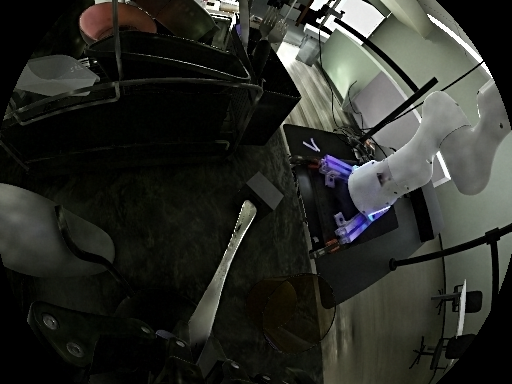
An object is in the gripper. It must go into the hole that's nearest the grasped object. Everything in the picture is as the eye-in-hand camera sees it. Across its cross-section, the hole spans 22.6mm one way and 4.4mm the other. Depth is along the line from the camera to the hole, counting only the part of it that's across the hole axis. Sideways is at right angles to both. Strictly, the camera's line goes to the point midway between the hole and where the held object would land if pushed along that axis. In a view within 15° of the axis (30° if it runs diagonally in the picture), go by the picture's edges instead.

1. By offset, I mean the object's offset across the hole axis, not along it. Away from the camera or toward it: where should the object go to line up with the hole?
Away from it
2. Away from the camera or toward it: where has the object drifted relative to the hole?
Toward it
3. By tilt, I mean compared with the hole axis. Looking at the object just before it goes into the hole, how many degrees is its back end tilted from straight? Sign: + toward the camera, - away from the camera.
+12°
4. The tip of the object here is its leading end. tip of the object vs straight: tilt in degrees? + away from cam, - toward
+12°
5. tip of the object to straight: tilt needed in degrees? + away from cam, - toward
-12°
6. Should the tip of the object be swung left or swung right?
It should be swung right.
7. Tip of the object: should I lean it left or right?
Right.
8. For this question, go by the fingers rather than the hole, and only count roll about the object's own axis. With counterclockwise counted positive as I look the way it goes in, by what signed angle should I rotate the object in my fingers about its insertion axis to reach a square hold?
10°
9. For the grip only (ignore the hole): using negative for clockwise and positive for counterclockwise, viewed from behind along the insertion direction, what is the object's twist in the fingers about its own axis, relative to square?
-10°
